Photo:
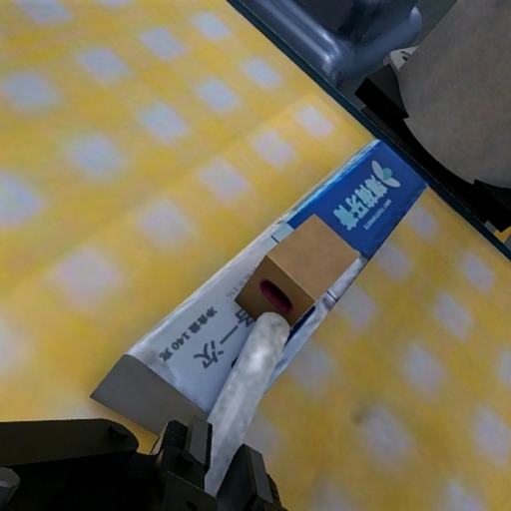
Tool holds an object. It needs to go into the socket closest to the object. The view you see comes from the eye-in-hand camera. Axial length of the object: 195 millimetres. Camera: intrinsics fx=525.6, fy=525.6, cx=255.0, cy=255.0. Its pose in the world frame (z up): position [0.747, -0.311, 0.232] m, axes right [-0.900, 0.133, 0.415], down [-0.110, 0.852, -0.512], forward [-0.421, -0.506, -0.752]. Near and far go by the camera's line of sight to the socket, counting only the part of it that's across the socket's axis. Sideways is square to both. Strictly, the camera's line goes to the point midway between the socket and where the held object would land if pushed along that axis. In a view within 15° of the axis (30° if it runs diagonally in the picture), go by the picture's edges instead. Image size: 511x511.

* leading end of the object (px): (279, 315)
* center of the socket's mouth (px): (275, 296)
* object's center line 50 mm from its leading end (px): (224, 422)
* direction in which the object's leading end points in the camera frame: [0.41, -0.68, 0.61]
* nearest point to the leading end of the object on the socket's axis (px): (273, 298)
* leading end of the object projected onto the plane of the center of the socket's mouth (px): (281, 313)
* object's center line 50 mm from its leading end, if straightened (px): (198, 396)

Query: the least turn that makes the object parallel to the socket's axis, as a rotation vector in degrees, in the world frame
[2, -2, -15]

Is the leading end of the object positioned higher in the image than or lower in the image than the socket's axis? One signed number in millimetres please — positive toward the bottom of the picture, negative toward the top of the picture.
6.6

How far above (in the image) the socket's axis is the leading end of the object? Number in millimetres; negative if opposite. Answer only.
-6.6

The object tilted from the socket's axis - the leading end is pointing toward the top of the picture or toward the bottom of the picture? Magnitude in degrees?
up, 15°

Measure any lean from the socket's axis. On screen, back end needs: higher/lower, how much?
Higher, 15°

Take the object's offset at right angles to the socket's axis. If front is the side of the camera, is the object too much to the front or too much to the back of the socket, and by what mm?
Too much to the back, 5.0 mm.

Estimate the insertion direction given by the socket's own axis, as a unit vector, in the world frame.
[-0.75, -0.66, 0.00]

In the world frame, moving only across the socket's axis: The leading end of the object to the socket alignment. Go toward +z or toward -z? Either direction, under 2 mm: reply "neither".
+z
